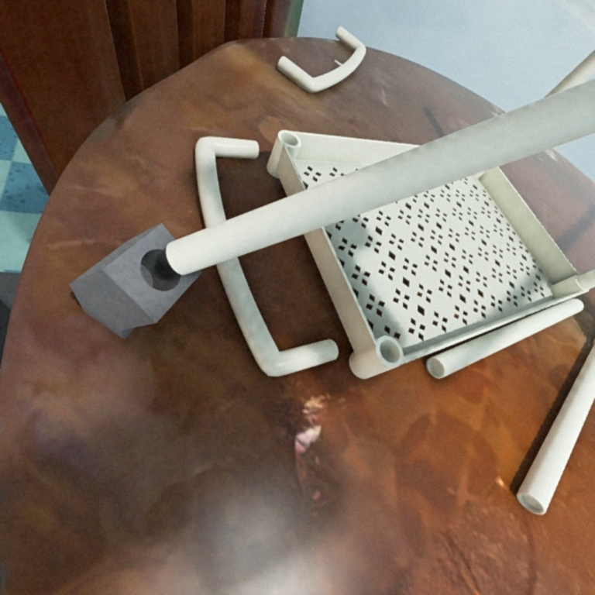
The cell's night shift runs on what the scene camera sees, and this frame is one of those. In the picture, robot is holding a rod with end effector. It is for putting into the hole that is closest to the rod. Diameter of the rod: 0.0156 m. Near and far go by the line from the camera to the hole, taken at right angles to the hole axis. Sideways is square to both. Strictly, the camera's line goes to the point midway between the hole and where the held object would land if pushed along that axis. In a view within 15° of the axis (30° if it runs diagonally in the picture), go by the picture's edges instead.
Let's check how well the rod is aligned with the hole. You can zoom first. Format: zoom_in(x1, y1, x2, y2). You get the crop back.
zoom_in(80, 140, 290, 350)
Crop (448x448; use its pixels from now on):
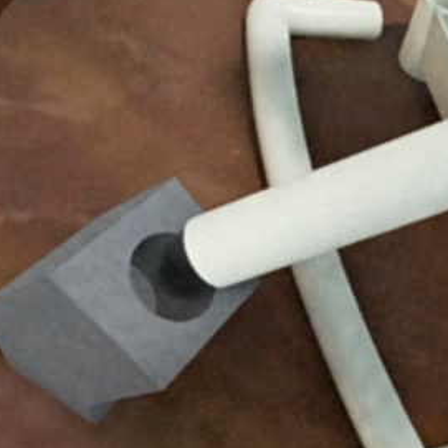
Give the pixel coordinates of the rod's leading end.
(210, 252)
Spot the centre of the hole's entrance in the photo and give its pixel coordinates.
(174, 277)
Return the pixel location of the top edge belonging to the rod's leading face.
(193, 217)
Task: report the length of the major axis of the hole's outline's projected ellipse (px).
96 px
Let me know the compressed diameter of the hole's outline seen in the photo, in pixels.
80 px
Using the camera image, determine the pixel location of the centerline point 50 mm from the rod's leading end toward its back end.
(422, 174)
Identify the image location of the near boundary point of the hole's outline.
(135, 292)
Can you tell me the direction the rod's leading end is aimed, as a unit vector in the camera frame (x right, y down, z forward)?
[-0.93, 0.27, 0.26]
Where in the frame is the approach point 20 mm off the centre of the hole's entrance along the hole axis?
(232, 255)
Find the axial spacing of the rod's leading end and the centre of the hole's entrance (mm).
5.4 mm
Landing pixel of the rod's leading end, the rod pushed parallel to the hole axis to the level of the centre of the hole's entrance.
(195, 258)
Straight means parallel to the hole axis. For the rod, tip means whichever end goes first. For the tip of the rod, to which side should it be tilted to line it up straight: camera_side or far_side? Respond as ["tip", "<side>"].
["tip", "far_side"]
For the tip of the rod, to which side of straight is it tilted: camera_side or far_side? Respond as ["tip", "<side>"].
["tip", "camera_side"]
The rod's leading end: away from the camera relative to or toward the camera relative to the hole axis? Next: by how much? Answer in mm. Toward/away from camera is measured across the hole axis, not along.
away, 6.6 mm
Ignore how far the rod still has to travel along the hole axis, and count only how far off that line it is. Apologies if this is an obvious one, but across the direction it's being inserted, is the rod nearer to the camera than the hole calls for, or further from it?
further
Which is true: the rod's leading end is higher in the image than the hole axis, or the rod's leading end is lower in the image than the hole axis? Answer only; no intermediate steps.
higher
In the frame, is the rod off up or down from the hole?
up
